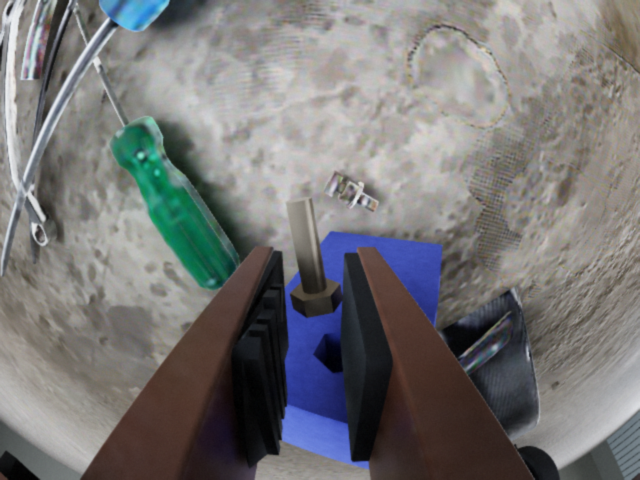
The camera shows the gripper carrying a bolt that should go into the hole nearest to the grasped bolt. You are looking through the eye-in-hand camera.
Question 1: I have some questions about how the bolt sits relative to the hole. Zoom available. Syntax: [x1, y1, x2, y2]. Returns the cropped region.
[190, 170, 470, 450]
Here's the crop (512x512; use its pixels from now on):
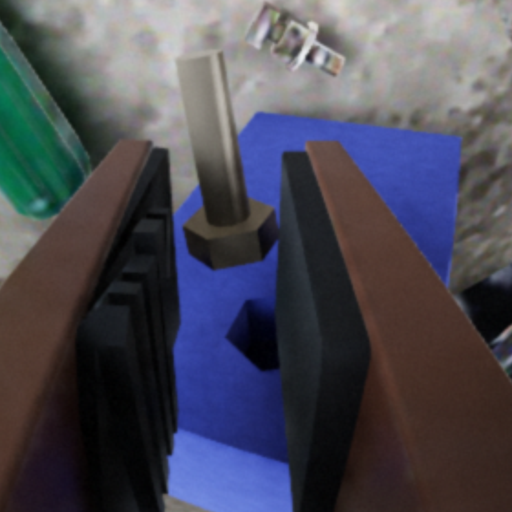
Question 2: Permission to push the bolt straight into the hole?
No. Swing the bolt's tail end 5° right and 13° to the near side, pivoting on its leading end. Move the bolt 6 mm right and 3 mm to the far side. Then slide it straight in.
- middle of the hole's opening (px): [281, 329]
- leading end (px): [234, 246]
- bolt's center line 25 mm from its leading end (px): [199, 62]
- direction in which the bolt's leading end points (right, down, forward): [0.16, 0.95, 0.27]
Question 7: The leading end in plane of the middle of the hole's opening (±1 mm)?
no
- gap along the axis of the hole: 22 mm
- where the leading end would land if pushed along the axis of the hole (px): [245, 346]
